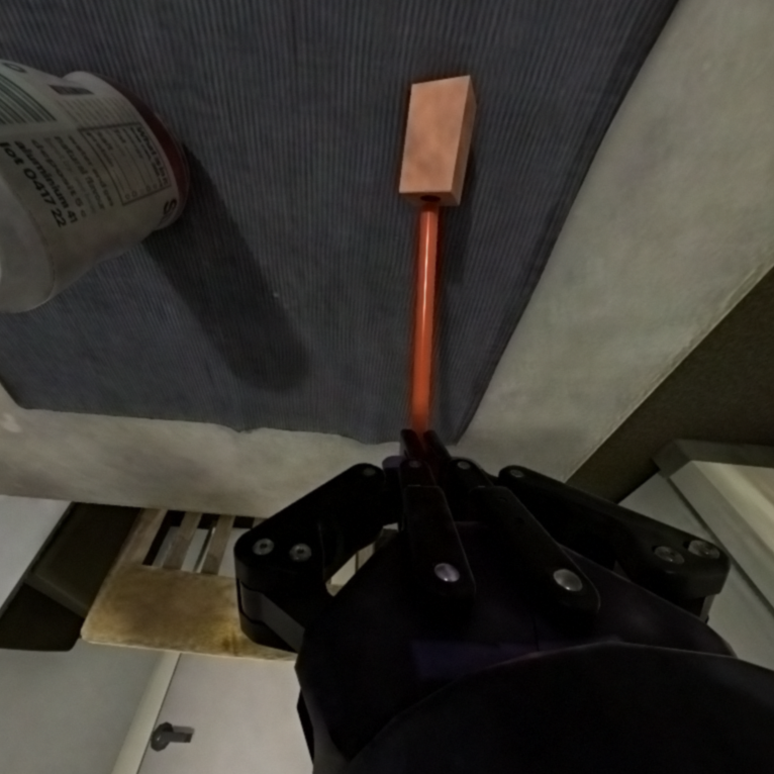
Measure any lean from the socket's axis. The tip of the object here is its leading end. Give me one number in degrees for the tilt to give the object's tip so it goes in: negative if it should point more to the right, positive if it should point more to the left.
-6°
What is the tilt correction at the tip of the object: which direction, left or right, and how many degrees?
Right, 6°
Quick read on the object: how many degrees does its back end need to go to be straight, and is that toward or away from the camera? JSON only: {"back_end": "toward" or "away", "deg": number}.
{"back_end": "away", "deg": 10}
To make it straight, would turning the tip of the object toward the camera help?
Yes
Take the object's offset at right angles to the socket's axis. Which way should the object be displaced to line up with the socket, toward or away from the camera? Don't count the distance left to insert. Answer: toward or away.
toward
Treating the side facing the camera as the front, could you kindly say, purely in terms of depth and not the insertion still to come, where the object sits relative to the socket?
Behind it
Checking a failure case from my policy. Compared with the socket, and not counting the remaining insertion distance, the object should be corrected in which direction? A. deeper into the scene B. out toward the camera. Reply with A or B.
B
